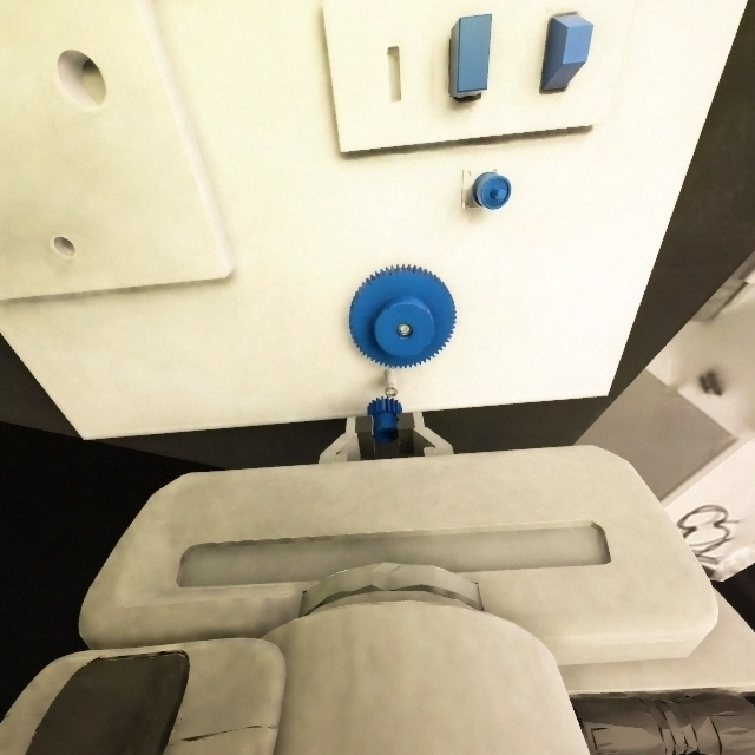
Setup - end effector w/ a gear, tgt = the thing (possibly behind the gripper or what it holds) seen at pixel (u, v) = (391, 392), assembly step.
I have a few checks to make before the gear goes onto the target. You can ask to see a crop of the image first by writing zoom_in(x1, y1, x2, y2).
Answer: zoom_in(320, 360, 440, 480)
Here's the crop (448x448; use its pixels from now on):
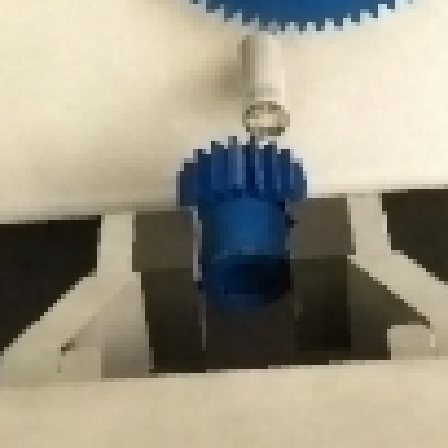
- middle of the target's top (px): (266, 122)
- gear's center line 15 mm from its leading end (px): (245, 251)
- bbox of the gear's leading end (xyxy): [176, 136, 306, 223]
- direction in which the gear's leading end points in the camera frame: [-0.03, -0.68, 0.73]
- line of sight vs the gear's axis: 48°
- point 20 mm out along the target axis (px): (273, 199)
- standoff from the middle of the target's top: 3.8 mm
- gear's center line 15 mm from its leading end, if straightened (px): (245, 241)
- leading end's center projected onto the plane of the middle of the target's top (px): (240, 167)
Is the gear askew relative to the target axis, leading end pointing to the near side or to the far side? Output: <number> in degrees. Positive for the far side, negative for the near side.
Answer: -9
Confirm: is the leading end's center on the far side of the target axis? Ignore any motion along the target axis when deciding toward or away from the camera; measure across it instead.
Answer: yes
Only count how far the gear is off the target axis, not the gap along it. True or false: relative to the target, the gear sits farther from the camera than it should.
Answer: True
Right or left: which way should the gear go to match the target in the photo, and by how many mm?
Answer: Right, 4.9 mm
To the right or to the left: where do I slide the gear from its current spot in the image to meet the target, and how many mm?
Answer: To the right, 4.9 mm
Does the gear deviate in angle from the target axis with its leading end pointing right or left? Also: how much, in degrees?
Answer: 1° right
